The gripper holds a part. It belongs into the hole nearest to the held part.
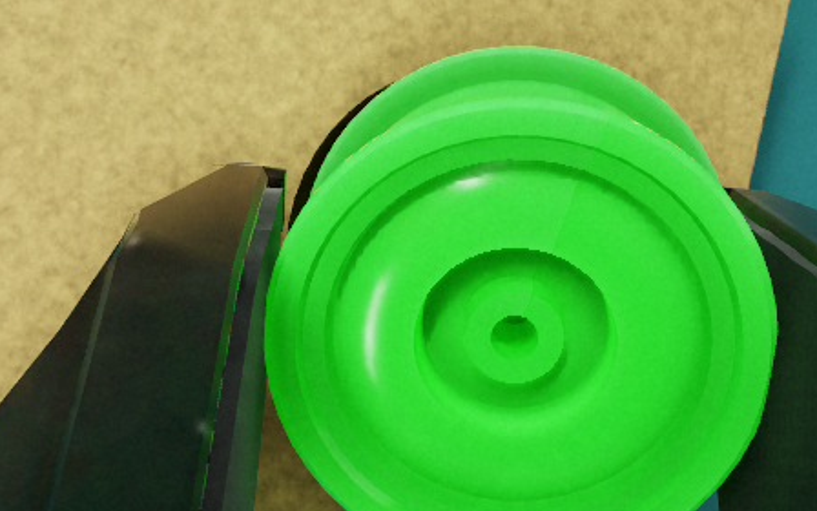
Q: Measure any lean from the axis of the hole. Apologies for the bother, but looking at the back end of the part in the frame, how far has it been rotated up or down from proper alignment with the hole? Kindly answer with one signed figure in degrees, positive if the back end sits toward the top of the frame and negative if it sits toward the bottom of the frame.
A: -18°
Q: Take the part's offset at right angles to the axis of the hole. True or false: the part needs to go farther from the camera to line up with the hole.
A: True
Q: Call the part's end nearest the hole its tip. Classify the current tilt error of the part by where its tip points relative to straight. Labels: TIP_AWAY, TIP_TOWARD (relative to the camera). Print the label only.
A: TIP_AWAY
